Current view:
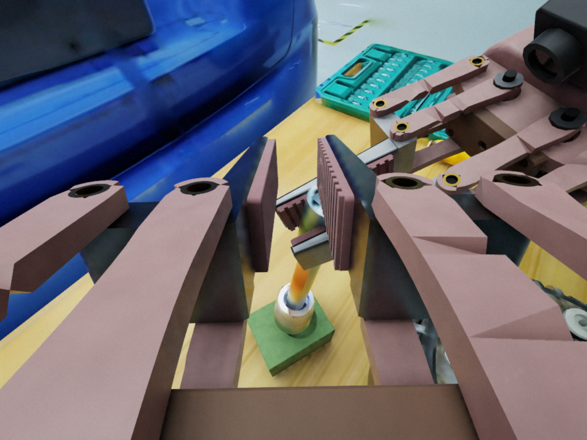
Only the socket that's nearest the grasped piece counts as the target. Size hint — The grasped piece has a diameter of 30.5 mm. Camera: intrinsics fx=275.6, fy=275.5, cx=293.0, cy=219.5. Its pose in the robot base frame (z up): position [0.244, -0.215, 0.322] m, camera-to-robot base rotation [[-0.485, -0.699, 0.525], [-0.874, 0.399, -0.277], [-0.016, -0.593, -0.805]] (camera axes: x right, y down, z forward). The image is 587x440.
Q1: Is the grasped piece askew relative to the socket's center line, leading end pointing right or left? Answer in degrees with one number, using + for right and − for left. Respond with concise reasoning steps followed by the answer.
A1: Leading end at x=292, y=315
50 mm back along its center line: x=297, y=290
If it were straight, that would be at x=290, y=292
The difference has a component of 7.0 px right
At about 1.45 px/mm, that's 7.0 / 1.45 = 4.8 mm
Its upper end leans asin(4.8 / 50) = 6° that way, so its leading end points left
=> -6

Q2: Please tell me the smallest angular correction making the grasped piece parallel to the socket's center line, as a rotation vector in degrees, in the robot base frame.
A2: [-6, 1, 0]

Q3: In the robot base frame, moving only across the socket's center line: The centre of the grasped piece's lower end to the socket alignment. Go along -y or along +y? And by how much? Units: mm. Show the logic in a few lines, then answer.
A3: Move right ≈ 5.8 mm, along [-0.46, -0.89, 0.00]
Move to the far side ≈ 1.5 mm, along [0.89, -0.46, 0.00]
y: 5.8 × -0.89 + 1.5 × -0.46 = -5.9 mm
=> -y, 5.9 mm

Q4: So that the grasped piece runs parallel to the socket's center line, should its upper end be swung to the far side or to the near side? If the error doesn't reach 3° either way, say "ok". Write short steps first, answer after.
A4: Leading end at x=292, y=315
50 mm back along its center line: x=297, y=290
If it were straight, that would be at x=290, y=292
The difference has a component of 2.2 px to the far side
At about 1.39 px/mm, that's 2.2 / 1.39 = 1.6 mm
Its upper end leans asin(1.6 / 50) = 2° that way, so its leading end points to the near side
=> ok

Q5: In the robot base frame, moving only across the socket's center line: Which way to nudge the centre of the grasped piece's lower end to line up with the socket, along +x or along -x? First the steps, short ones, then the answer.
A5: Move right ≈ 5.8 mm, along [-0.46, -0.89, 0.00]
Move to the far side ≈ 1.5 mm, along [0.89, -0.46, 0.00]
x: 5.8 × -0.46 + 1.5 × 0.89 = -1.3 mm
=> -x

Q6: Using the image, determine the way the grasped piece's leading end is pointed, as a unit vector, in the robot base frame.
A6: [0.02, 0.10, -0.99]
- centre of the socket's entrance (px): x=299, y=319
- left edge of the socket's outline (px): x=281, y=320
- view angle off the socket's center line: 17°
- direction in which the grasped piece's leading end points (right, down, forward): [-0.08, 0.62, 0.78]

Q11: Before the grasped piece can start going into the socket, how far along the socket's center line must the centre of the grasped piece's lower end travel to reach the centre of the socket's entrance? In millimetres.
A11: Unclear from this far: probably 5 to 32 mm. A closer look would settle it.
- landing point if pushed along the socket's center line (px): x=292, y=321
